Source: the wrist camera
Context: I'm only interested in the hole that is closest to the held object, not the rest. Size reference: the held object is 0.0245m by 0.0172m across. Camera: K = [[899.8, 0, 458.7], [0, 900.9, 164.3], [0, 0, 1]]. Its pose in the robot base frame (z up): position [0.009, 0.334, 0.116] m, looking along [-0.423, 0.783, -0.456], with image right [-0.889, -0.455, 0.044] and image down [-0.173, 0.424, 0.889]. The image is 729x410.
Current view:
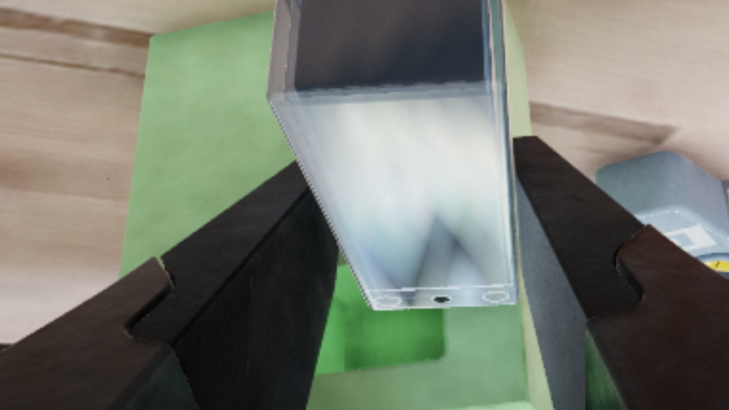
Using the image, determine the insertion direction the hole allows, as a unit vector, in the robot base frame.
[-0.67, 0.74, 0.00]
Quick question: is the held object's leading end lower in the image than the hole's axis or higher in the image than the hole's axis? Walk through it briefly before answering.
Leading end at (443, 260), hole at (369, 313)
Gap along the axis ≈ 2.6 mm
Pushed straight in, it lands at (448, 265)
Its miss has a component of 41.0 px up in the image
Scale that way ≈ 5.69 px/mm
Offset = 41.0 / 5.69 = 7.2 mm
Answer: higher
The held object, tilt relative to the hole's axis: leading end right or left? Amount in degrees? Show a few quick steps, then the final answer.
Leading end at (443, 260)
50 mm back along its center line: (403, 97)
If it were straight, that would be at (329, 116)
The difference has a component of 71.7 px right
At about 8.09 px/mm, that's 71.7 / 8.09 = 8.9 mm
Its back end leans asin(8.9 / 50) = 10° that way, so its leading end points left
Answer: left, 10°
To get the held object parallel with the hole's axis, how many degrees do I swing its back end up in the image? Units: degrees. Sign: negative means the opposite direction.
-2
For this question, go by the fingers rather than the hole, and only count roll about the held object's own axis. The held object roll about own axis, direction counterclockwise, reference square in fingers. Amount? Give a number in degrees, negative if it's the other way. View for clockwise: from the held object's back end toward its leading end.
-1
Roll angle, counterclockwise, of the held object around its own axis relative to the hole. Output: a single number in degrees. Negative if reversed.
-2
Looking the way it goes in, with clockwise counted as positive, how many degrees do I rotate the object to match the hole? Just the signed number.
-2
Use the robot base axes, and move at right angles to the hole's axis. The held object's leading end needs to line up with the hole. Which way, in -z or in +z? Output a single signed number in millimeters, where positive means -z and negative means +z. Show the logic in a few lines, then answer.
Move right ≈ -13.7 mm, along [-0.74, -0.67, 0.05]
Move down in the image ≈ 7.2 mm, along [0.03, 0.03, 1.00]
z: -13.7 × 0.05 + 7.2 × 1.0 = 6.5 mm
Answer: -6.5
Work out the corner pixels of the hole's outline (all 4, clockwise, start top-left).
(300, 271), (441, 251), (445, 358), (296, 376)
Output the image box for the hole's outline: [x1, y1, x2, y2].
[296, 251, 445, 376]
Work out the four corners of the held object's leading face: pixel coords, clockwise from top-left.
(372, 217), (515, 210), (520, 306), (369, 312)
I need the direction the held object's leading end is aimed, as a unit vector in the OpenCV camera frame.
[0.08, 0.48, 0.88]
